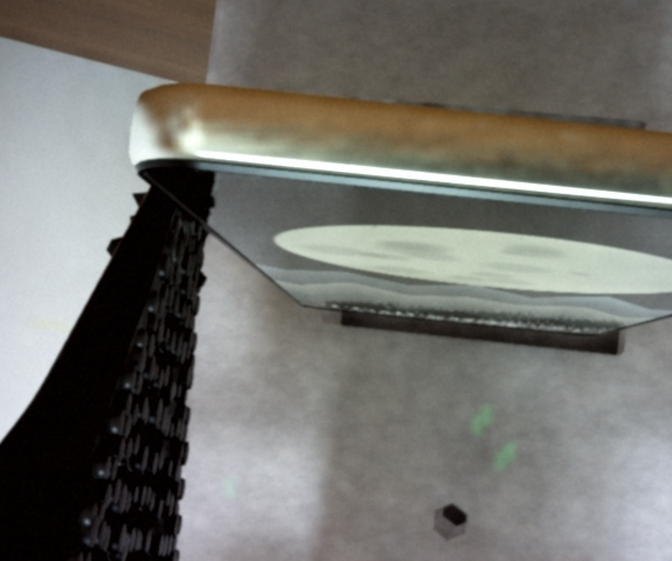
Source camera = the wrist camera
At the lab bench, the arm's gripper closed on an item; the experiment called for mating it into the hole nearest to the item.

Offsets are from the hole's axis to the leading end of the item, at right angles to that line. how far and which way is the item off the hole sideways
5 mm left
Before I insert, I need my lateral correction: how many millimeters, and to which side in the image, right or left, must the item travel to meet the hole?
5 mm, right
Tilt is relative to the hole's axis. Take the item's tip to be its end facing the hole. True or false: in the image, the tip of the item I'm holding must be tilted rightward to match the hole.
True
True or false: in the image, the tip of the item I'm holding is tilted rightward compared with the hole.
False
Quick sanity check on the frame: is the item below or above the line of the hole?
Above
